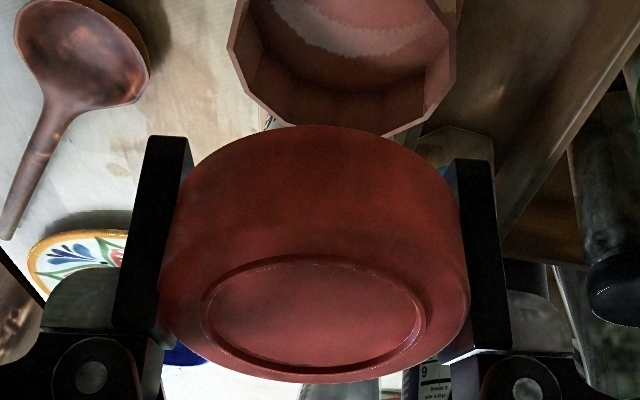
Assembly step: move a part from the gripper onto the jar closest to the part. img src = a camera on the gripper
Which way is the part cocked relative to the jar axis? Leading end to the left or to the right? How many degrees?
left, 7°

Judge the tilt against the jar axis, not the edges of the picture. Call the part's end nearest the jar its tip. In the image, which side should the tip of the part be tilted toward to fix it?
Right

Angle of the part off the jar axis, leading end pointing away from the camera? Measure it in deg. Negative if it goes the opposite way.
8

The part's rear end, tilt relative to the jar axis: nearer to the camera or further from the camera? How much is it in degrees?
nearer, 8°

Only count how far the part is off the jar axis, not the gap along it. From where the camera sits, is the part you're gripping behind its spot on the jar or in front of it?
Behind

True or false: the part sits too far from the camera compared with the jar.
True

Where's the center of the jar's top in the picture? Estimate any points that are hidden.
(340, 64)

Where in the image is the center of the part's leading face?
(315, 233)

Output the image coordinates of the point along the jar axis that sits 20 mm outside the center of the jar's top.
(327, 132)

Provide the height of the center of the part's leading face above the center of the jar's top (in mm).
34 mm

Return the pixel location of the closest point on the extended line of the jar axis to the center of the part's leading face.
(316, 191)

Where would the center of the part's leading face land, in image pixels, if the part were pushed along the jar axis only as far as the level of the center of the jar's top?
(337, 111)

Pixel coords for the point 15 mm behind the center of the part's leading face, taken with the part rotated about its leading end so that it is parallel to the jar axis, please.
(303, 302)
